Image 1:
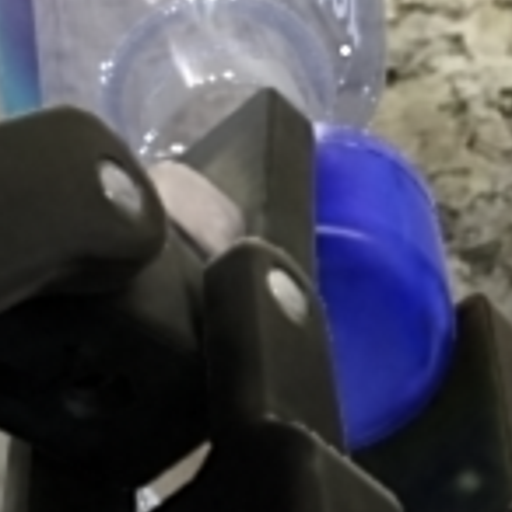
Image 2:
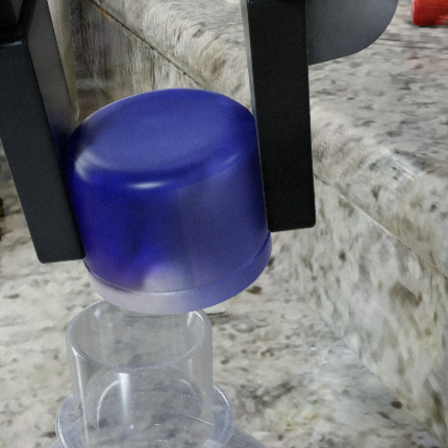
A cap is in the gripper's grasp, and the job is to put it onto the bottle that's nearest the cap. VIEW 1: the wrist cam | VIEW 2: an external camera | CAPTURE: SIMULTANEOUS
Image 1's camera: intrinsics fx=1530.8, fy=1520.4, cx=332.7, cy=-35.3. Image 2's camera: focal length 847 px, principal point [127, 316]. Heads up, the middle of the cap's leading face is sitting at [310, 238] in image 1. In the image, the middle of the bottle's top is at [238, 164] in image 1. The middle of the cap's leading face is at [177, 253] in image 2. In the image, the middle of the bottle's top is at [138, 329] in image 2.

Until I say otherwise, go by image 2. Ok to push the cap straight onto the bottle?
Not yet. Tilt the cap's back end 6° right and 8° away from the camera, pivoting on its leading end. Shift the cap 7.3 mm left and 1.9 mm towards the camera. Then slide it straight on.
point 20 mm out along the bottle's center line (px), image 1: [265, 241]
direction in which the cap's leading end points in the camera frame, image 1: [-0.04, -0.34, 0.94]
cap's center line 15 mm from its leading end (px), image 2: [164, 176]
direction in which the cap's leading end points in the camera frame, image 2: [0.18, 0.74, 0.64]
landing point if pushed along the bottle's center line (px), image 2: [180, 321]
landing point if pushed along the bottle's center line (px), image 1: [289, 187]
